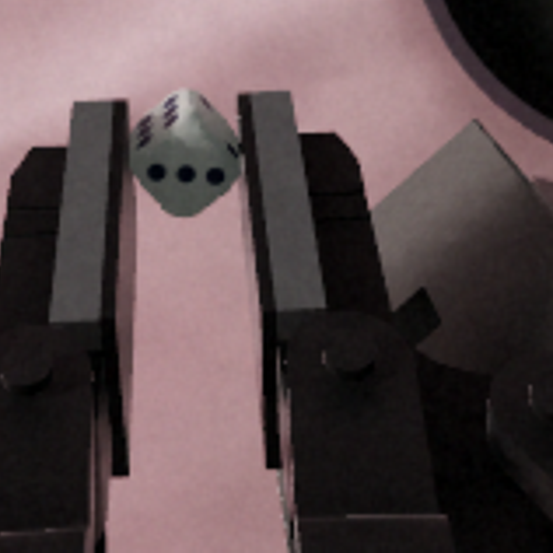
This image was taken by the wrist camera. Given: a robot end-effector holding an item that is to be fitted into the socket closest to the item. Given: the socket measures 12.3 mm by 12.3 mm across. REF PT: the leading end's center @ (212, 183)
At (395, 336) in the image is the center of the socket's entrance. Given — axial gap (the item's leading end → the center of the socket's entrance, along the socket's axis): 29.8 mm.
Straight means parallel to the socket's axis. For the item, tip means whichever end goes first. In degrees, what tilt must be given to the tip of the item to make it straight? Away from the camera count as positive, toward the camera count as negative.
-10°

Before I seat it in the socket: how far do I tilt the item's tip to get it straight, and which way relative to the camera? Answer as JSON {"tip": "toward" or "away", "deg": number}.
{"tip": "toward", "deg": 10}

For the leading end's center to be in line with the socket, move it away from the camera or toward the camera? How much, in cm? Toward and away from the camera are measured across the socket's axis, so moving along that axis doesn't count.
Away, 0.1 cm

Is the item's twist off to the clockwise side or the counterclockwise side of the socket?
clockwise

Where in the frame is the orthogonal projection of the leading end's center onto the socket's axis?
(239, 155)

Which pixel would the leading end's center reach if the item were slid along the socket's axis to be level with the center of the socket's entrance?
(370, 365)
